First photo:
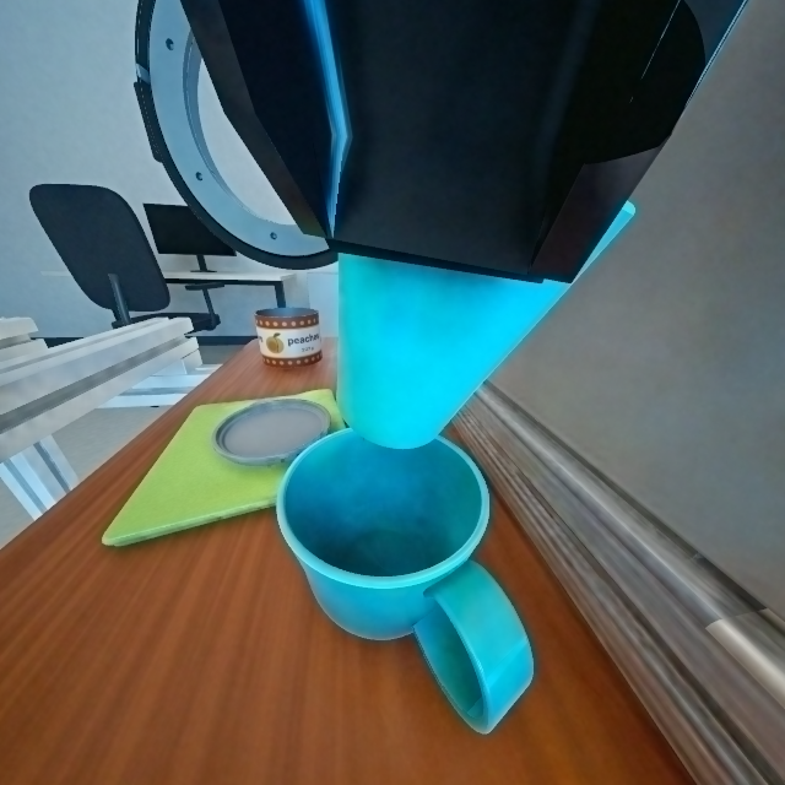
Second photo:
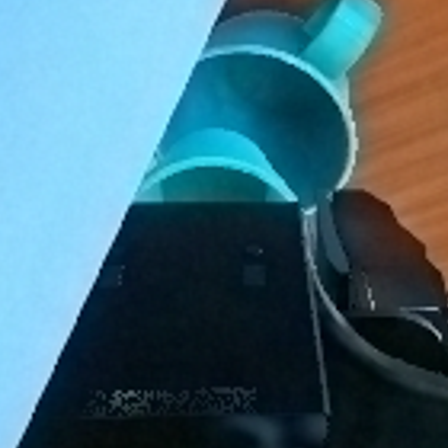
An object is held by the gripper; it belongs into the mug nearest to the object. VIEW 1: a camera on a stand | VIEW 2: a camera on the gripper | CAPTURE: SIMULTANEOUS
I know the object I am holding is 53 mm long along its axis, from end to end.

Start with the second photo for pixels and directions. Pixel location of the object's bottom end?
(214,184)

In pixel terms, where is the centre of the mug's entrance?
(250,141)

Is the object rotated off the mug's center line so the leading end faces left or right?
Left

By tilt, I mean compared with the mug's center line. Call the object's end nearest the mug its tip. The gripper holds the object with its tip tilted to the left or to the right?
The tip is tilted to the left.

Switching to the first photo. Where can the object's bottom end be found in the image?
(391,404)

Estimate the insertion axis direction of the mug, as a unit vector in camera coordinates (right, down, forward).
[-0.03, 0.90, 0.43]

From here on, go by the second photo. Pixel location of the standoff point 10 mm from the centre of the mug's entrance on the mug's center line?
(243,161)

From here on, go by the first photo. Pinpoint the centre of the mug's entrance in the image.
(384,476)

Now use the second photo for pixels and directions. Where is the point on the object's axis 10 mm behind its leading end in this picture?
(214,195)

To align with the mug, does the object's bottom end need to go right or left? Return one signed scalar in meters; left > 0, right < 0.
-0.0053

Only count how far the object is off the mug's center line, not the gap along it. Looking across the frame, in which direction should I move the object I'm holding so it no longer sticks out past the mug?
To the right.

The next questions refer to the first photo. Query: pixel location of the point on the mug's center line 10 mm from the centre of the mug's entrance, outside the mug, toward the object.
(385,448)

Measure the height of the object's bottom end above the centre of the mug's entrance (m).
0.0204

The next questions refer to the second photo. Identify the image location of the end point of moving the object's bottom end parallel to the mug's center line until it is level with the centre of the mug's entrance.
(229,142)

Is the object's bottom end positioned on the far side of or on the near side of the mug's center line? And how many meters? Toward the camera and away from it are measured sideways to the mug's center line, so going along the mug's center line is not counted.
0.0024 m to the far side

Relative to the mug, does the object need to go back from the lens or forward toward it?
Forward toward the lens, 2.4 mm.

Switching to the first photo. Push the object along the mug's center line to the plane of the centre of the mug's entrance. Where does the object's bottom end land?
(389,463)

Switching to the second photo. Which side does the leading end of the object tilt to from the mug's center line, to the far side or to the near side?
Far side

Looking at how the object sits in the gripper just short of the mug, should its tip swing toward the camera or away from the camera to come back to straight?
Its tip should swing 21° toward the camera.

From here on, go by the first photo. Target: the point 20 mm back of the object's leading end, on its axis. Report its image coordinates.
(414,345)

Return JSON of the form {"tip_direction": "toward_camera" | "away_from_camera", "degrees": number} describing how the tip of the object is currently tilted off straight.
{"tip_direction": "away_from_camera", "degrees": 17}

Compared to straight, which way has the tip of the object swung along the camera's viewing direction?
Away from the camera
